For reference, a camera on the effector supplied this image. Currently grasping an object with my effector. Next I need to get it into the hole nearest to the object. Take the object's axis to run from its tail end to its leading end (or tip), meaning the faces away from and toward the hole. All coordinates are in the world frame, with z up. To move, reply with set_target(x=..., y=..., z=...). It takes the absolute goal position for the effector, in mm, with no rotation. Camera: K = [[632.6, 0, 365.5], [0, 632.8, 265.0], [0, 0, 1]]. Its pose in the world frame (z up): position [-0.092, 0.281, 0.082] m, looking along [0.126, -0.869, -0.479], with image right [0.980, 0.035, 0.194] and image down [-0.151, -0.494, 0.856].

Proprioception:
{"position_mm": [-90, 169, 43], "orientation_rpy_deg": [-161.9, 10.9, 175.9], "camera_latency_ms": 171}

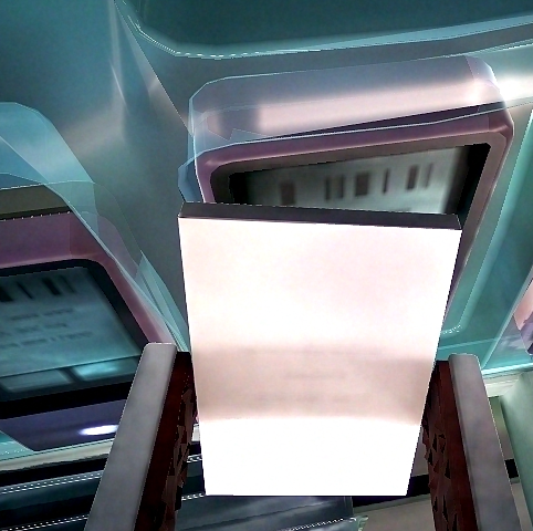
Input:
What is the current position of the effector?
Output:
[-90, 169, 43]
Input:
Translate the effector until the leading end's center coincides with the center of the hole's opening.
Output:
set_target(x=-78, y=165, z=22)
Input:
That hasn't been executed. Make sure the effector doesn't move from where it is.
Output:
set_target(x=-90, y=169, z=43)
